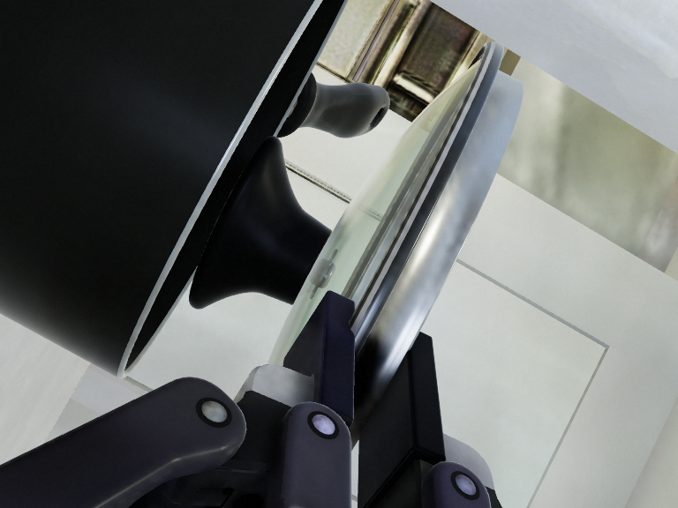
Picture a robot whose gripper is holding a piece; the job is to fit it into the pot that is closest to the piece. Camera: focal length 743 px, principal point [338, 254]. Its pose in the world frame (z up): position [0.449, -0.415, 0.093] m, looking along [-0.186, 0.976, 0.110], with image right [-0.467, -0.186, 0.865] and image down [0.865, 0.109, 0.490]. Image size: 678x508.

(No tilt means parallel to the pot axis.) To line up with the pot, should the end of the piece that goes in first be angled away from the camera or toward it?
toward
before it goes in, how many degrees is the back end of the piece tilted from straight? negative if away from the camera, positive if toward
+6°
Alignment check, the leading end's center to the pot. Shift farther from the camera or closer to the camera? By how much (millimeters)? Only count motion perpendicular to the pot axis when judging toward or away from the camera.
Unclear from this view: somewhere between 1.0 mm farther and 20.0 mm farther. A closer look or another angle would help.
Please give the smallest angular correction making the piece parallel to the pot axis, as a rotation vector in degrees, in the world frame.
[-7, 0, 0]
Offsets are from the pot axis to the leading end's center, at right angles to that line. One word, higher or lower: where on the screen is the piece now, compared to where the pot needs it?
lower
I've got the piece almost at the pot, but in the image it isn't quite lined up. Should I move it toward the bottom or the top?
top
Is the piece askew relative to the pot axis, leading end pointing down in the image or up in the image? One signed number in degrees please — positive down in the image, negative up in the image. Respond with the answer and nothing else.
1
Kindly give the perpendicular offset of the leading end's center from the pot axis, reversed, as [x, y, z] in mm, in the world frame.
[-24.0, 1.3, 0.0]
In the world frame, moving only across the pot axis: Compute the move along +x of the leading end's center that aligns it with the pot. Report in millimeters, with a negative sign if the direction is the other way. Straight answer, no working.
-24.0
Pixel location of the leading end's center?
[221, 219]
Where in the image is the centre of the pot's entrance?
[254, 154]
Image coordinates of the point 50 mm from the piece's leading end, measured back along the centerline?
[360, 293]
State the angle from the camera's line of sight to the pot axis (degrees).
87°
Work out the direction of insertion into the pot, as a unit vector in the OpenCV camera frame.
[-0.86, -0.49, -0.11]
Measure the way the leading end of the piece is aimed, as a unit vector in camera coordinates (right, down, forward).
[-0.88, -0.47, 0.00]
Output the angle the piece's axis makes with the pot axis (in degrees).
7°
